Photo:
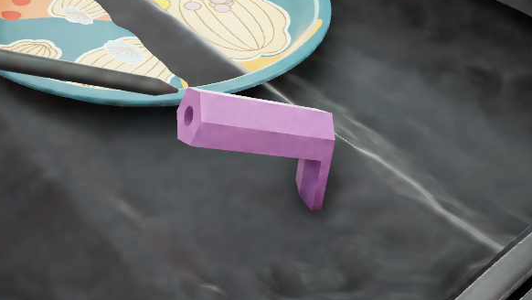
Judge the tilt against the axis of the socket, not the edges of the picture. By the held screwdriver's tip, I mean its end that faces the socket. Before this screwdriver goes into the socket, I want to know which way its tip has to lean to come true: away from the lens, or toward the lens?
Toward the lens

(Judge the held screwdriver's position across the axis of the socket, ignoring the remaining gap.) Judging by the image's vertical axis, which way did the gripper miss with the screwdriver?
Up

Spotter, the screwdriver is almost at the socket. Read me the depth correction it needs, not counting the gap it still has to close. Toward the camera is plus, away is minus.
+3.2 mm

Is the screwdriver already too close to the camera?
No

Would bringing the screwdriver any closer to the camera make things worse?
No
